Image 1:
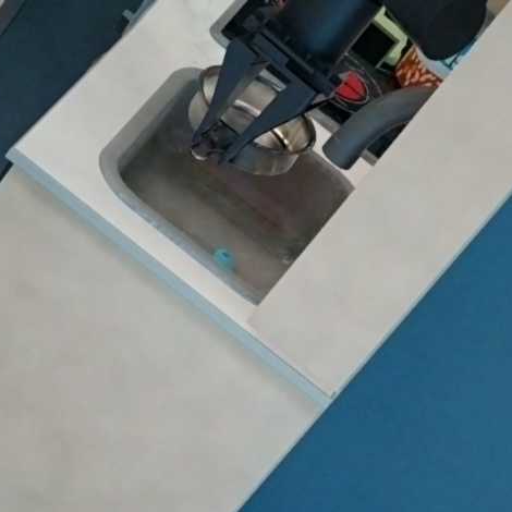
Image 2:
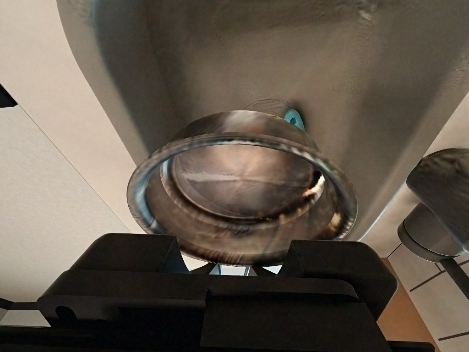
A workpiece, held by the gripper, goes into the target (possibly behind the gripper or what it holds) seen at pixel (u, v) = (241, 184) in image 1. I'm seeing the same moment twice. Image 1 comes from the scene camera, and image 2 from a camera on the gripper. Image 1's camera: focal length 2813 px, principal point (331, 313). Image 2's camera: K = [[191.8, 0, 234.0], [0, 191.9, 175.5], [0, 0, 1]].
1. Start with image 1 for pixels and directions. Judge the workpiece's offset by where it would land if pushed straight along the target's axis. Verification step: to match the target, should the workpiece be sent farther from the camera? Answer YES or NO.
NO

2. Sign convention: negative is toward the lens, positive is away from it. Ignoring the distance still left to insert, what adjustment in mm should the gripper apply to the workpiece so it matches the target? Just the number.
-21.5

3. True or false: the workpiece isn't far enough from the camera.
False

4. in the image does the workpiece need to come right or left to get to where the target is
right

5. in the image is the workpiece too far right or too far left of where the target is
too far left

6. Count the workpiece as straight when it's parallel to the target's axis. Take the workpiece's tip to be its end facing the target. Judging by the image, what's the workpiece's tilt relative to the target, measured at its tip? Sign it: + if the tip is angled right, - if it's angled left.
4°

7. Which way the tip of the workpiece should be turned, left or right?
It should be turned to the left.
